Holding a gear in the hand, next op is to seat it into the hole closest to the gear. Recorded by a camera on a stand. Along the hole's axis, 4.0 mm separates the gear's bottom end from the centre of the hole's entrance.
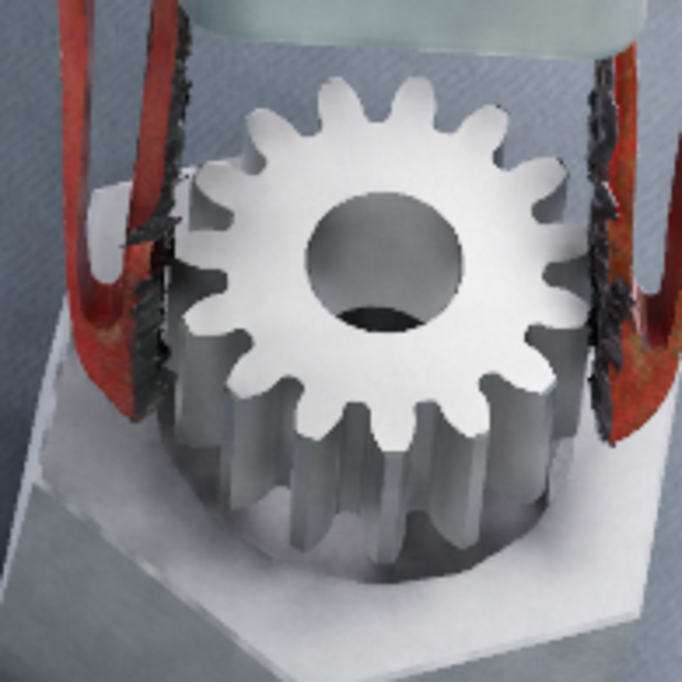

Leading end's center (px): (374, 375)
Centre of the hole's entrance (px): (364, 398)
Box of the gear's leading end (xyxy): [165, 190, 583, 566]
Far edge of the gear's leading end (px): (428, 195)
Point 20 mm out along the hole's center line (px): (397, 294)
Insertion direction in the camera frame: [-0.11, 0.56, 0.82]
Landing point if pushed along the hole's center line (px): (368, 395)
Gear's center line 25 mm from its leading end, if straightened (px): (415, 243)
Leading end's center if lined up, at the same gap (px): (370, 378)
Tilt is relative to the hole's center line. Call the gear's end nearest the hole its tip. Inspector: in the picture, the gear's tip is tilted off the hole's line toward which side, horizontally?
Right
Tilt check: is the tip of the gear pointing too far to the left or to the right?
right
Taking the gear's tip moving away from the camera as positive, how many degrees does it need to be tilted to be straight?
-7°
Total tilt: 9°
